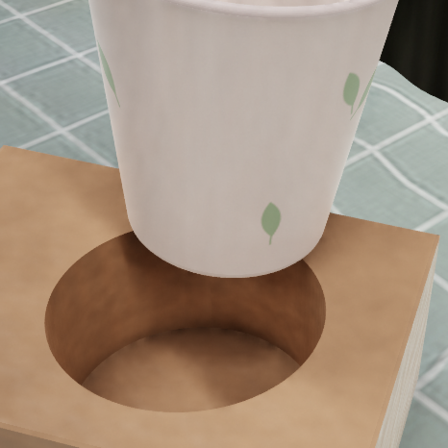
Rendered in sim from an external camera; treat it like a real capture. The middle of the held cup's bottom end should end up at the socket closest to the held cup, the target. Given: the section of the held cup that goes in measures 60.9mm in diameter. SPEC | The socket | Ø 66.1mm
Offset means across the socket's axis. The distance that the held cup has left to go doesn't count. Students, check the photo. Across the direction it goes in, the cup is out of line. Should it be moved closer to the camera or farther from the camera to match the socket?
Closer
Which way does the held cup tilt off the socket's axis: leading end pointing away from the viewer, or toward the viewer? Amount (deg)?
1° away
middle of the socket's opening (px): (188, 306)
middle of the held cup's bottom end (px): (227, 217)
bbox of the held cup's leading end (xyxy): [128, 161, 322, 281]
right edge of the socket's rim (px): (325, 299)
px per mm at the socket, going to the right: 4.2
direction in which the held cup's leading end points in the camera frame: [-0.14, 0.74, 0.65]
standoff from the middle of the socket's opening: 1.8 mm
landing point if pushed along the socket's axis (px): (227, 222)
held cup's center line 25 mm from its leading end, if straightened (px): (225, 137)
